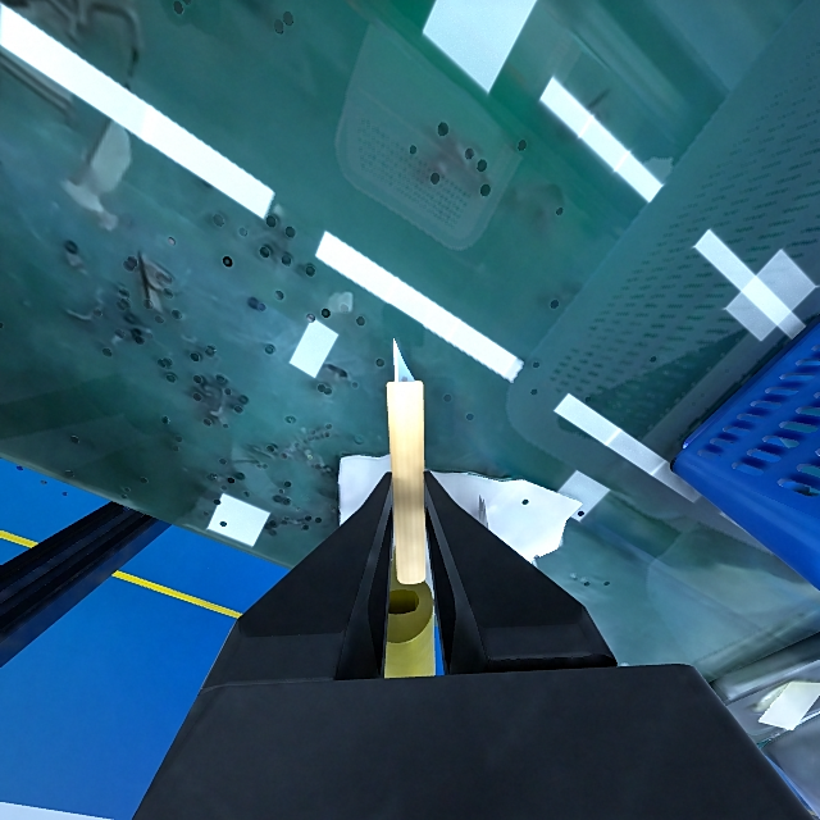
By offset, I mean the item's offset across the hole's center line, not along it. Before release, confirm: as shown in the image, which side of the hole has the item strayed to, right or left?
Right
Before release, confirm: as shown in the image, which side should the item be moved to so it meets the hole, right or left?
Left
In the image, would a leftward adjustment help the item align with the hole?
Yes
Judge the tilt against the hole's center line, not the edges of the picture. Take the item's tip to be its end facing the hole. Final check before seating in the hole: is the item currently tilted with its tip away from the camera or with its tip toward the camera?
It is tilted with its tip 5° toward the camera.
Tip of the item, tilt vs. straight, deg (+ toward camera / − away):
5°
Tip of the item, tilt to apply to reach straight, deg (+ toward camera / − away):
-5°
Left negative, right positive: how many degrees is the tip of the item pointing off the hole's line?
-2°
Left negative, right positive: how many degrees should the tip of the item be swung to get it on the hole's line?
2°
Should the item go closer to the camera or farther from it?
Closer
